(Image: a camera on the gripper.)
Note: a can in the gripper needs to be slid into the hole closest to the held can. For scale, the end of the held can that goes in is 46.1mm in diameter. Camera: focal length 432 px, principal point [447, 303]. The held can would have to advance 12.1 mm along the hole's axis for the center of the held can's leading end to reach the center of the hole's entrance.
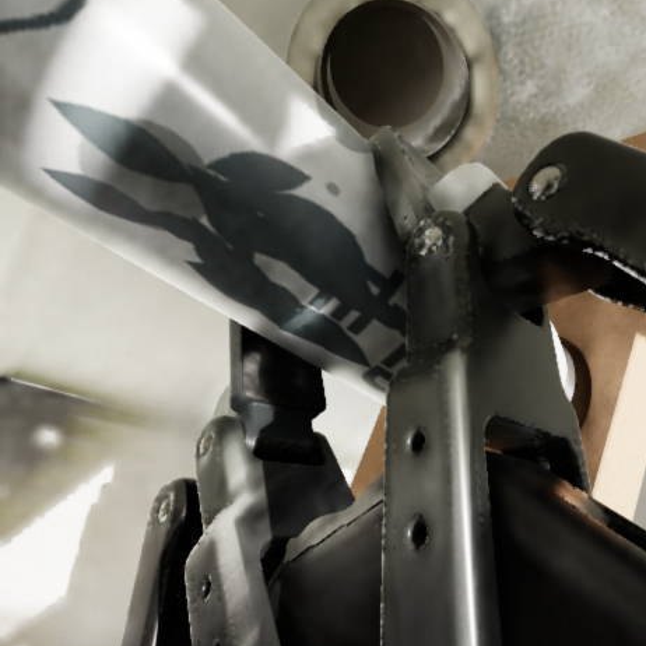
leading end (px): [518, 390]
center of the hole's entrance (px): [534, 397]
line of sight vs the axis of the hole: 44.8 degrees
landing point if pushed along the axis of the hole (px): [542, 401]
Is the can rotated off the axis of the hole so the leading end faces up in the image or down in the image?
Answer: down
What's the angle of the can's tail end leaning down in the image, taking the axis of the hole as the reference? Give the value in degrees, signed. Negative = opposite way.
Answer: -9.0
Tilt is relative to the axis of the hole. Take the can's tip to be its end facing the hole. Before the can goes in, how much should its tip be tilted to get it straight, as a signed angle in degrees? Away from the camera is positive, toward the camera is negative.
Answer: -1.8°
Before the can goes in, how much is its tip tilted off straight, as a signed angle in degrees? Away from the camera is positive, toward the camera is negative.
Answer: +1.8°
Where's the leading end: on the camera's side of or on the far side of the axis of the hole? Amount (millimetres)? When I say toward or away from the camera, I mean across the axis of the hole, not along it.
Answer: 4 mm to the camera's side
